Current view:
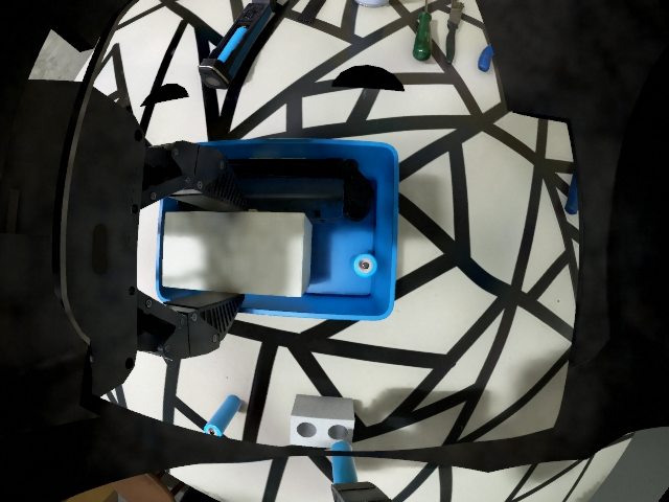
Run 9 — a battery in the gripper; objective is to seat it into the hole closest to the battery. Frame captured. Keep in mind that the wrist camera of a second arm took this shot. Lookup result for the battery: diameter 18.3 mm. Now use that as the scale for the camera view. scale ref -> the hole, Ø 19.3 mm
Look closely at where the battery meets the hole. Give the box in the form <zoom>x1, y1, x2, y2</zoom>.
<zoom>300, 380, 410, 490</zoom>
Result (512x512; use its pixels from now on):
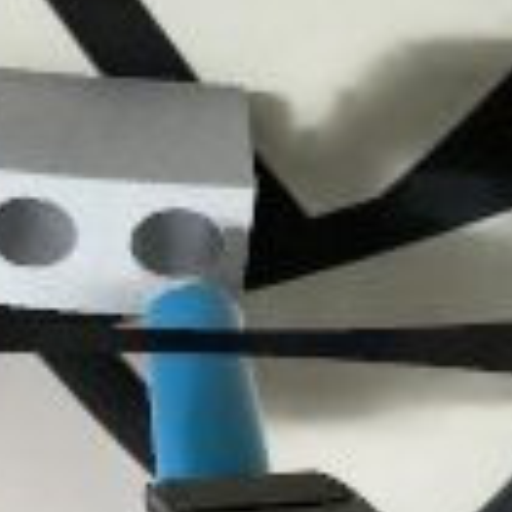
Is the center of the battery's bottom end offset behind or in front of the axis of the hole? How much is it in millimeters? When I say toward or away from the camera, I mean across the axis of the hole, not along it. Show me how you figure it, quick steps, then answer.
Leading end at [192, 317], hole at [176, 243]
Gap along the axis ≈ 25.8 mm
Pushed straight in, it lands at [190, 244]
Its miss has a component of 0.5 px away from the viewer
Scale that way ≈ 3.64 px/mm
Offset = 0.5 / 3.64 = 0.1 mm
Answer: 0.1 mm behind
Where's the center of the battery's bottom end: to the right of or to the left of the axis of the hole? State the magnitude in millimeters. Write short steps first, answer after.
Leading end at [192, 317], hole at [176, 243]
Gap along the axis ≈ 25.8 mm
Pushed straight in, it lands at [190, 244]
Its miss has a component of 13.6 px to the right
Scale that way ≈ 4.87 px/mm
Offset = 13.6 / 4.87 = 2.8 mm
Answer: 2.8 mm right
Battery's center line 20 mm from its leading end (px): [201, 382]
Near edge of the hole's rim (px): [175, 208]
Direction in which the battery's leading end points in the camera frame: [-0.06, 0.01, 1.00]
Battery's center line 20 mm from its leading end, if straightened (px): [194, 382]
